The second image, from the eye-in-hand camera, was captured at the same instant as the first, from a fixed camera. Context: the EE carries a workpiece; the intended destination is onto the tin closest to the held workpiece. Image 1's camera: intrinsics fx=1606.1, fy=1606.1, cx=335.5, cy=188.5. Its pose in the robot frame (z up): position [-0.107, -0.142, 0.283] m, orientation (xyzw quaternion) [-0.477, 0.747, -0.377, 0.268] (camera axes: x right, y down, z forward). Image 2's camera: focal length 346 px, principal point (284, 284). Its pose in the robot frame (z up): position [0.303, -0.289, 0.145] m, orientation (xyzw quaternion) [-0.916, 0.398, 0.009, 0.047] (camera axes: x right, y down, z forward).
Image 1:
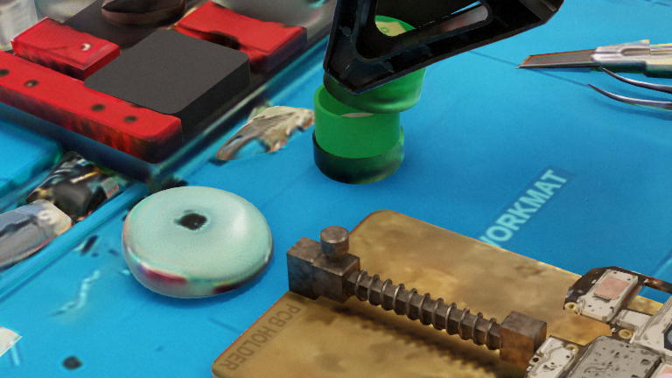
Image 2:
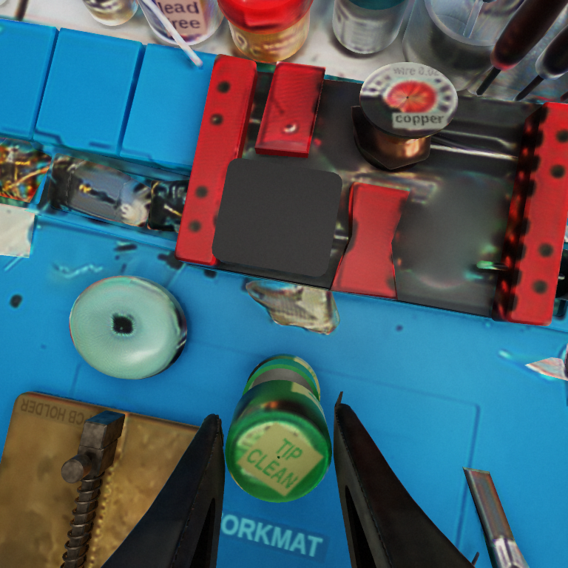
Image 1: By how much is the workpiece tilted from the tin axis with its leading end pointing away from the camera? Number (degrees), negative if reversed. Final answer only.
1
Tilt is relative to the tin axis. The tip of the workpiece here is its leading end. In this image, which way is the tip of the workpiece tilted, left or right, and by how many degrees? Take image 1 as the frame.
Left, 12 degrees
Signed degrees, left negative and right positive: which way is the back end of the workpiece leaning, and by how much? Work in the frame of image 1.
+12°
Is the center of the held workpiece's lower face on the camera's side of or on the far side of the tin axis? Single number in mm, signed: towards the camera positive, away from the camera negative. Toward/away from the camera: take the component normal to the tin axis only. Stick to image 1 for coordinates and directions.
2.2
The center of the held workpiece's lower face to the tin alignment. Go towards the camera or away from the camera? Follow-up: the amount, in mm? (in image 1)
2.2 mm away
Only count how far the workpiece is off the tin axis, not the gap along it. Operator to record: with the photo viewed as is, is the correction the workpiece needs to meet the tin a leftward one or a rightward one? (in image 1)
Leftward
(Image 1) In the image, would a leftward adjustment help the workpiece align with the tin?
Yes
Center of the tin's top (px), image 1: (356, 96)
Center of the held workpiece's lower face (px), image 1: (371, 86)
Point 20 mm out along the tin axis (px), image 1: (354, 38)
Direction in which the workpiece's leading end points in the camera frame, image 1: [-0.16, 0.80, 0.58]
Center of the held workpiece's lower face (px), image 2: (278, 424)
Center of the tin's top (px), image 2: (280, 403)
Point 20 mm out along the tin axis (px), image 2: (275, 423)
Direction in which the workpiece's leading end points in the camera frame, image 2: [-0.02, -0.11, 0.99]
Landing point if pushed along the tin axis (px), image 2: (279, 419)
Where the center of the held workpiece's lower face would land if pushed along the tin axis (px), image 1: (372, 99)
